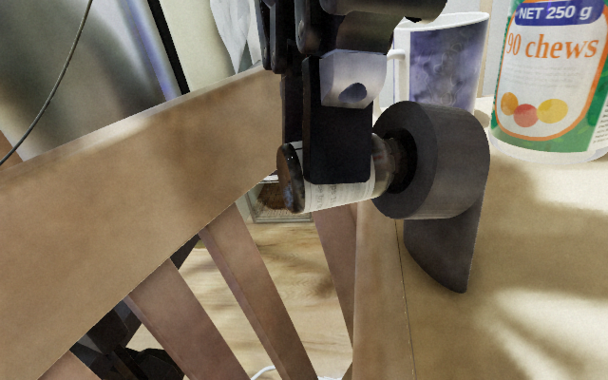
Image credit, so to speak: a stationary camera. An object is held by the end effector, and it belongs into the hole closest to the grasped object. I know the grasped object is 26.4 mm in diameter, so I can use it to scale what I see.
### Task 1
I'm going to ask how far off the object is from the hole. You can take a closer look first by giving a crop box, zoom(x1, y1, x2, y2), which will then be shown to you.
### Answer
zoom(260, 80, 480, 300)
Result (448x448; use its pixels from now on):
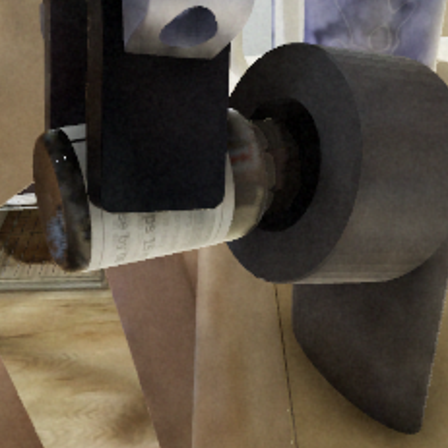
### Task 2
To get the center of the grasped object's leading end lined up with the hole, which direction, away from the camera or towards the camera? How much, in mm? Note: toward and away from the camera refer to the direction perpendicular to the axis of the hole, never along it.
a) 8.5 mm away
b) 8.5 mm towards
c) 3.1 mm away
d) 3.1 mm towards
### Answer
c
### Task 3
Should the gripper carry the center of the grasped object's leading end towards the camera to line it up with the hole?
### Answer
No
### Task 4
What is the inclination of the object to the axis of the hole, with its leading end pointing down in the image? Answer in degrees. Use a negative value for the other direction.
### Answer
-12
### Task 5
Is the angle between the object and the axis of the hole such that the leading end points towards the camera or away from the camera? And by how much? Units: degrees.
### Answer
Towards, 4 degrees
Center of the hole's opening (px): (273, 164)
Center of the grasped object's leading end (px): (273, 164)
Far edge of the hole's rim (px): (235, 162)
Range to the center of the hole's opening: 13.4 cm
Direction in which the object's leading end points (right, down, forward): [0.95, -0.18, 0.26]
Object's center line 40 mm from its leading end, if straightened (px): (83, 153)
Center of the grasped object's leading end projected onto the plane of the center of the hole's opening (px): (283, 164)
